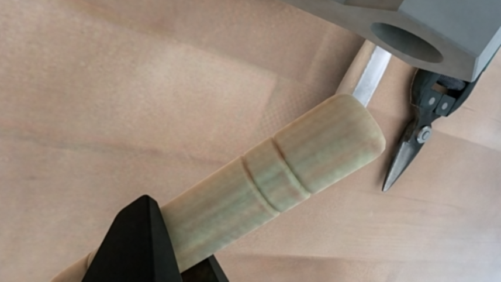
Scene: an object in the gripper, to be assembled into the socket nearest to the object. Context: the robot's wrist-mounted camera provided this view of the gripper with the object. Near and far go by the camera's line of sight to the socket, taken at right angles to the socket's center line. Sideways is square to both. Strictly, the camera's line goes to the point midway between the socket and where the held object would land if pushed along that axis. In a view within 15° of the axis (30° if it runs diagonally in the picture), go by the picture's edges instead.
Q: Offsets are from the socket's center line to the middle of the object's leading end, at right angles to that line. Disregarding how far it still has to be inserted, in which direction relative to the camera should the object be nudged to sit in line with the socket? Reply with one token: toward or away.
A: away
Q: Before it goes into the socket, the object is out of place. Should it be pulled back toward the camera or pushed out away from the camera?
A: Pushed out
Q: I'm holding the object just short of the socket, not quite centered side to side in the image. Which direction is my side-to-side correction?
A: Leftward.
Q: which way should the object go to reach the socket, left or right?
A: left
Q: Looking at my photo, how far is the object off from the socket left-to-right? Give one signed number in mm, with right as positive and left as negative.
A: +3 mm
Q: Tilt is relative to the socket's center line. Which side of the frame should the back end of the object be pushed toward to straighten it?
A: Right
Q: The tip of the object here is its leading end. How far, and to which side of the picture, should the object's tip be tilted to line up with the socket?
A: 23.7° to the left
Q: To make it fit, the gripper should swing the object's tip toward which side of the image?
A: Left
